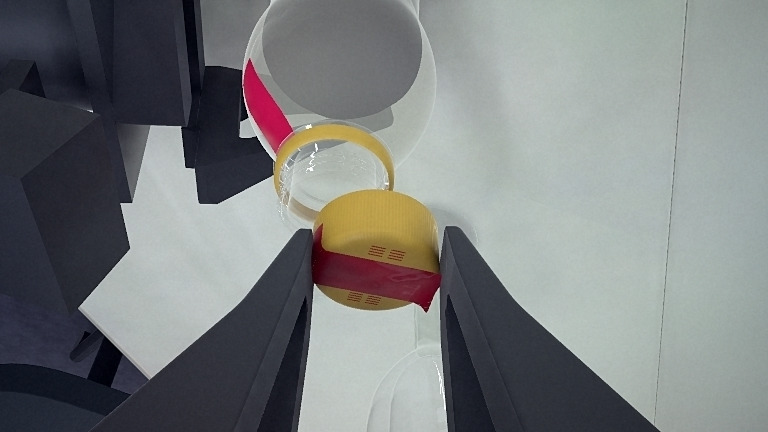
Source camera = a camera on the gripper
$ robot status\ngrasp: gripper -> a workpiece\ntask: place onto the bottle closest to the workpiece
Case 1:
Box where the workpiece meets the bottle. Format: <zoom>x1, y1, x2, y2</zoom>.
<zoom>180, 72, 540, 432</zoom>
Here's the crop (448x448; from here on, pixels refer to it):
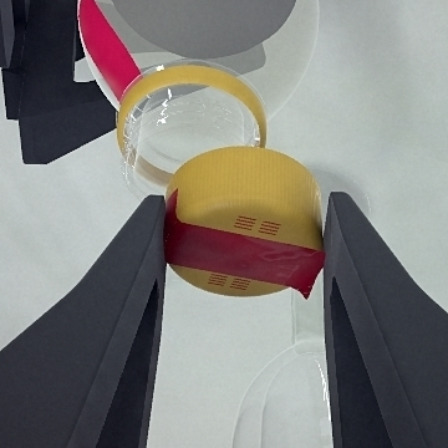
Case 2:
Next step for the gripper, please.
Swing the workpiece's tail end 3.8 deg closer to the camera, pivoting on its leading end. Move the workpiece 10.6 mm left and 1.2 mm closer to the camera. Then slide it straight on.
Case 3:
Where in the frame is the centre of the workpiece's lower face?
(243, 201)
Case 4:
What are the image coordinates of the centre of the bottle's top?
(189, 177)
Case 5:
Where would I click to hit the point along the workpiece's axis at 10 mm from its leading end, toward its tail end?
(242, 242)
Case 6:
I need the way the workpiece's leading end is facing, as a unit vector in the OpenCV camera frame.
[0.00, -0.73, 0.69]
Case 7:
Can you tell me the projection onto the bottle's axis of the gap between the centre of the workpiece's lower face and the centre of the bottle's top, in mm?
4.7
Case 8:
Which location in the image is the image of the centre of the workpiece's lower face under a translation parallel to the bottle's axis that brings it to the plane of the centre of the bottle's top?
(243, 184)
